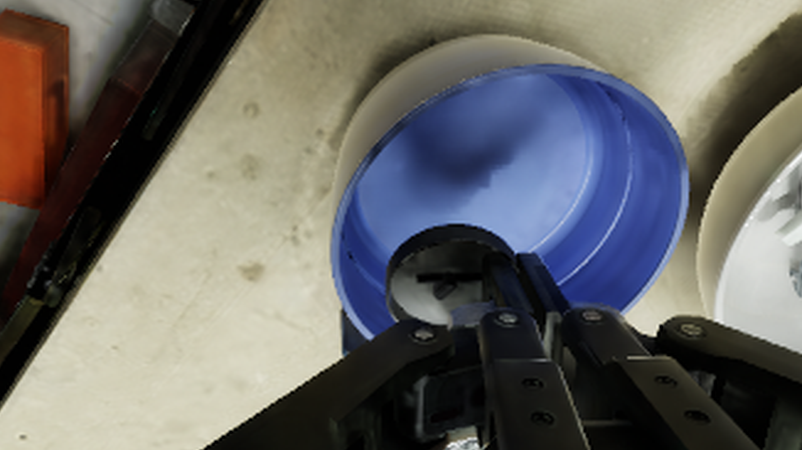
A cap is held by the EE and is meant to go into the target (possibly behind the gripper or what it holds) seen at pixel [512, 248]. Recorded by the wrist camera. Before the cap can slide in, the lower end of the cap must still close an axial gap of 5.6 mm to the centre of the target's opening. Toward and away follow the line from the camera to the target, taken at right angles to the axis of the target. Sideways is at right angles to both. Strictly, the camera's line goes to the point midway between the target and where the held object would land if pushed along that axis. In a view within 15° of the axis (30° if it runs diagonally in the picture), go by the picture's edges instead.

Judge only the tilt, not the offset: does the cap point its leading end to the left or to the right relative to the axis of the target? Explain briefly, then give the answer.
Leading end at (451, 276)
10 mm back along its center line: (454, 300)
If it were straight, that would be at (459, 298)
The difference has a component of 5.4 px to the left
At about 3.64 px/mm, that's 5.4 / 3.64 = 1.5 mm
Its rear end leans asin(1.5 / 10) = 9° that way, so its leading end points to the right
Final answer: Right

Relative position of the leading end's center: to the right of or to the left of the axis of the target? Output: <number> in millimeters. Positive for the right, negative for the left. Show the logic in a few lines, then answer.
Leading end at (451, 276), target at (512, 248)
Gap along the axis ≈ 5.6 mm
Pushed straight in, it lands at (447, 265)
Its miss has a component of 66.6 px to the left
Scale that way ≈ 3.41 px/mm
Offset = 66.6 / 3.41 = 19.5 mm
Final answer: -19.5
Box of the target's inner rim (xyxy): [339, 76, 681, 371]
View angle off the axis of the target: 40°
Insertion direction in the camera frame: [-0.15, -0.59, 0.80]
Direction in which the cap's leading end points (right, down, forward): [-0.01, -0.64, 0.77]
